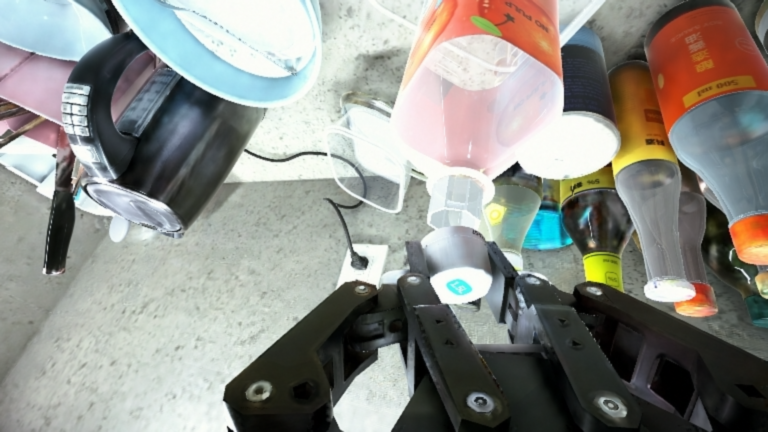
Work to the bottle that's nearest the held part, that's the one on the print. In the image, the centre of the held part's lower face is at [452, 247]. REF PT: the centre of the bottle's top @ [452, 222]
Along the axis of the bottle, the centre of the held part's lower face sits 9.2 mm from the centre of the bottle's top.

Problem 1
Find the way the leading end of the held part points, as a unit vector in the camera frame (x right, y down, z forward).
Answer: [0.00, -0.72, 0.69]

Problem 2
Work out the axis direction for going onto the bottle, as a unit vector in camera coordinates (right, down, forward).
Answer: [0.22, -0.84, 0.49]

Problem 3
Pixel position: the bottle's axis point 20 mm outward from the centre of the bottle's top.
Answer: [447, 260]

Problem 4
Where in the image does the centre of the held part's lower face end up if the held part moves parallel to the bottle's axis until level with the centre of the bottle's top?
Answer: [454, 230]

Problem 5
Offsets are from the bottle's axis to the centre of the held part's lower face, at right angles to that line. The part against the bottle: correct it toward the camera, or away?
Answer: toward the camera

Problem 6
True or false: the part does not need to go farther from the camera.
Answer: True

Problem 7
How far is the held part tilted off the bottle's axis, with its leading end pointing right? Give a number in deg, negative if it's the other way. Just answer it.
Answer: -14

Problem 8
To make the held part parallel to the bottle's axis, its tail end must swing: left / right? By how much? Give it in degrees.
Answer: left, 14 degrees

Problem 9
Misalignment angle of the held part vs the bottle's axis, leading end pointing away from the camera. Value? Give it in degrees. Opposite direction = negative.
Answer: +12

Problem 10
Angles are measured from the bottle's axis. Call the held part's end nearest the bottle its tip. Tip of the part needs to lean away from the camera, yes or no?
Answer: No
